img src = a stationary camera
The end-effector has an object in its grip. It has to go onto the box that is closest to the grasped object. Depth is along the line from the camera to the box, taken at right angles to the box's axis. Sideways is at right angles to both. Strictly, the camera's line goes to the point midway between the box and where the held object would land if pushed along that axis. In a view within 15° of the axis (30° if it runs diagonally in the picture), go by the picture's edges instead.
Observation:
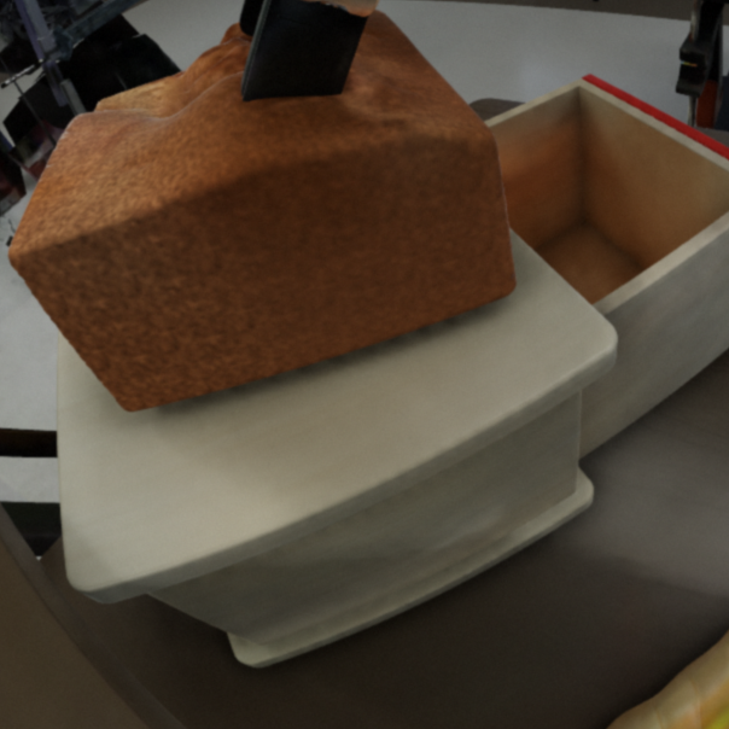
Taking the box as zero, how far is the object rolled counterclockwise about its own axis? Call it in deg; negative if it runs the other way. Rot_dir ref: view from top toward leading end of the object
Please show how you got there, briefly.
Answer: Across its leading end, its midline runs from (141, 295) to (453, 195)
Matched to the box, that would run from (140, 312) to (442, 182)
So it's rolled about 9° clockwise
Answer: -9

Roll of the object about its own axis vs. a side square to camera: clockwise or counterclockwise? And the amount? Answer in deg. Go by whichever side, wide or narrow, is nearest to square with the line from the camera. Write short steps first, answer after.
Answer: Across its leading end, its midline runs from (141, 295) to (453, 195)
Square to the camera, that would run from (140, 309) to (445, 184)
So it's rolled about 8° clockwise
Answer: 8° clockwise

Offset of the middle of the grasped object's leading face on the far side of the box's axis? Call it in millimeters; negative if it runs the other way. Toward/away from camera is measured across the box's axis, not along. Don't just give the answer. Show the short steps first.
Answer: Leading end at (293, 248), box at (263, 295)
Gap along the axis ≈ 3.8 mm
Pushed straight on, it lands at (297, 257)
Its miss has a component of 20.4 px to the far side
Scale that way ≈ 2.07 px/mm
Offset = 20.4 / 2.07 = 9.9 mm
Answer: 9.9

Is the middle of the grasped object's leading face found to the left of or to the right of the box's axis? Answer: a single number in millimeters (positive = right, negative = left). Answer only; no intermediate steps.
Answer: 14.8

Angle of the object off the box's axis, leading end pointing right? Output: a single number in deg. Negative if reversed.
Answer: -1

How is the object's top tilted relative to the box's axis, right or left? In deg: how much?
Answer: 1° right

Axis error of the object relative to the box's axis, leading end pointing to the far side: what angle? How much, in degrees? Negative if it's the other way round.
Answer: -1
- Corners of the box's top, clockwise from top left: (62, 250), (389, 110), (631, 338), (66, 598)
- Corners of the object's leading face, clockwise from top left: (153, 210), (411, 128), (517, 296), (129, 416)
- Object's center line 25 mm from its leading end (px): (267, 185)
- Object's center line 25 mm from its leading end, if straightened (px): (266, 186)
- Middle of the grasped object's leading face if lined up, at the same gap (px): (259, 286)
